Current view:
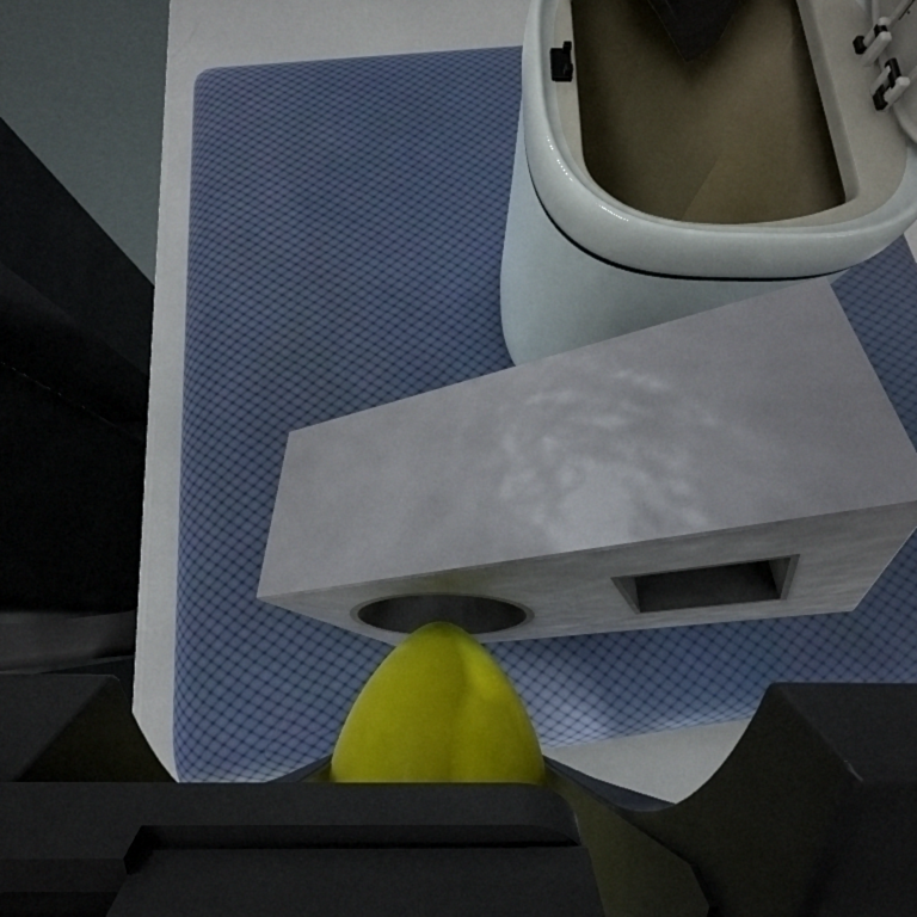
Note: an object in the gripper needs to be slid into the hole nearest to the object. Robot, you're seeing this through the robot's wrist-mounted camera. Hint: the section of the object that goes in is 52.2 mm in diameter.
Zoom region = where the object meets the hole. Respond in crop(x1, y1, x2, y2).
crop(310, 510, 650, 850)
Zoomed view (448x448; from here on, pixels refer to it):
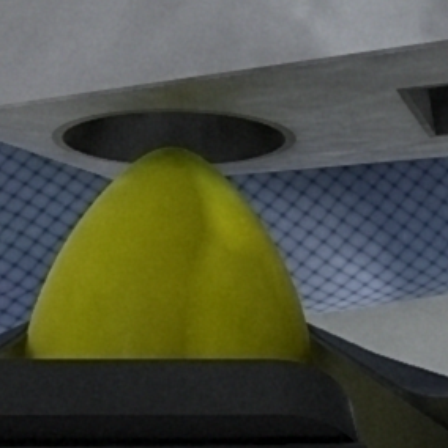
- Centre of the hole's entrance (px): x=174, y=142
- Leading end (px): x=172, y=151
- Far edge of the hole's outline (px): x=173, y=165
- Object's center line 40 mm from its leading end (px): x=167, y=350
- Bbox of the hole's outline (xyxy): [62, 112, 285, 165]
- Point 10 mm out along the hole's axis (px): x=173, y=186
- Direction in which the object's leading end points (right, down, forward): [0.00, -0.76, 0.64]
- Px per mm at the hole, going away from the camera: 1.0
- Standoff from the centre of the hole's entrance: 2.8 mm
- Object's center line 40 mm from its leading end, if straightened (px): x=168, y=352
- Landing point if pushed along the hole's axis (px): x=172, y=138
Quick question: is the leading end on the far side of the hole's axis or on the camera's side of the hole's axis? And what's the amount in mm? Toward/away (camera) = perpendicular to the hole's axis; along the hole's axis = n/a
Camera's side, 3.6 mm
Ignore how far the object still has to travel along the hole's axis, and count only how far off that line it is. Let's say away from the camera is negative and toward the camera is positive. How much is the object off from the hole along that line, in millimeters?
+3.6 mm
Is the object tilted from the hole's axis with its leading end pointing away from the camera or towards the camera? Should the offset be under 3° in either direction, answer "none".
Away
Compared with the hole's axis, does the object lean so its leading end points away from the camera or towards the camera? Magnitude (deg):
Away, 10°
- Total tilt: 10°
